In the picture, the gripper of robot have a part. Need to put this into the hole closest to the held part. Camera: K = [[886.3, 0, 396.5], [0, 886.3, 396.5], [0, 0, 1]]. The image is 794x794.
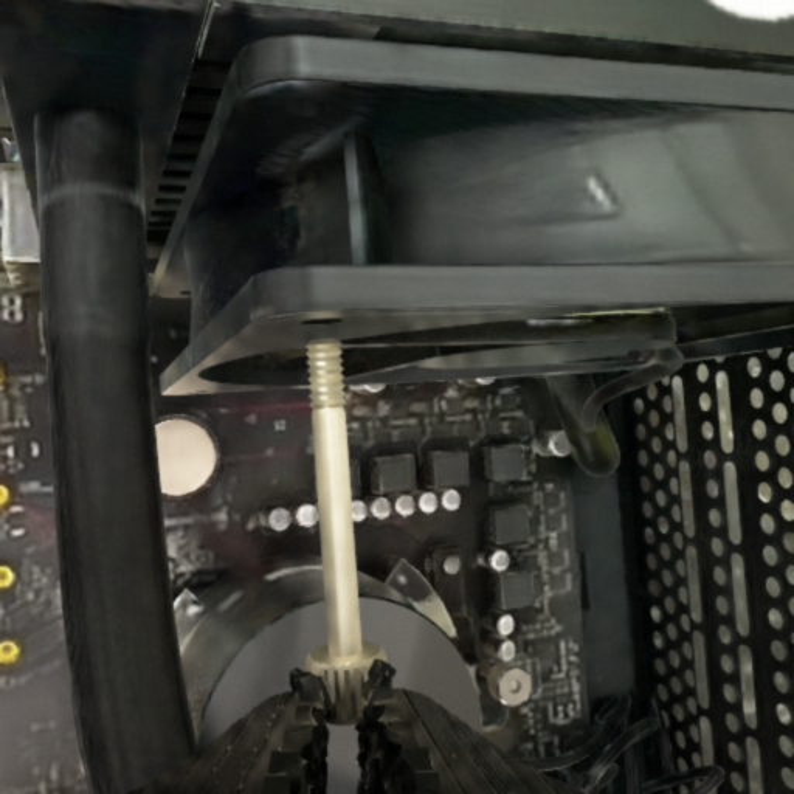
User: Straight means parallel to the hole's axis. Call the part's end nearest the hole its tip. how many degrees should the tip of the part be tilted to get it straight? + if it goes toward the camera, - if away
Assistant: -3°
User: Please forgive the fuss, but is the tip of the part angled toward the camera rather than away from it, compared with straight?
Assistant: Yes
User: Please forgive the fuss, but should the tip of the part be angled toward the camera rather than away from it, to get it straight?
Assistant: No
